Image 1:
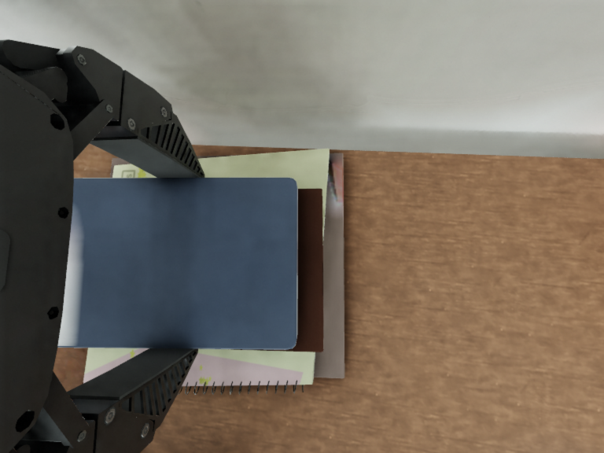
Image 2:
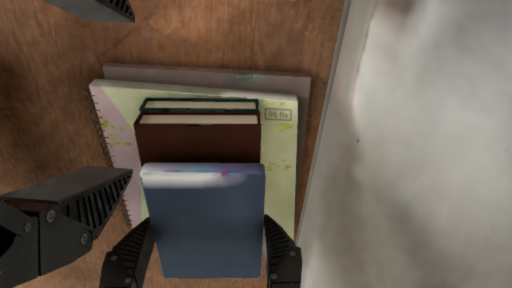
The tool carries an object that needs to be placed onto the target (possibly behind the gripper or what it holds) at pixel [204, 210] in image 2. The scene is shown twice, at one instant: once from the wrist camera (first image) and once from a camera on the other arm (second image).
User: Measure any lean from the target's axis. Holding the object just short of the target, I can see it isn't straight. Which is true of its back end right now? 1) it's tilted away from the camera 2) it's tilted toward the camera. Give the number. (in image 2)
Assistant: 1
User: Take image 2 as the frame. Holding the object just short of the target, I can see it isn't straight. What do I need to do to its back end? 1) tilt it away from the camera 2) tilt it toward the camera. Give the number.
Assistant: 2
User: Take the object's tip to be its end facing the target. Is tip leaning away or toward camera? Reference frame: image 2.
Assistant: toward
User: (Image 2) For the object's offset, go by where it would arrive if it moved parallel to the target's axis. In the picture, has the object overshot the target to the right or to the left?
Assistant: It has overshot to the right.
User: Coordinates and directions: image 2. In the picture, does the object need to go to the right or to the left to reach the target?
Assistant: It needs to go to the left.
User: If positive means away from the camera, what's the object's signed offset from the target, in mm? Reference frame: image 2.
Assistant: +5.4 mm
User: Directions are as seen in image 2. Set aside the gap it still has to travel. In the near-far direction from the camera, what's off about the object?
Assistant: It's too far from the camera.
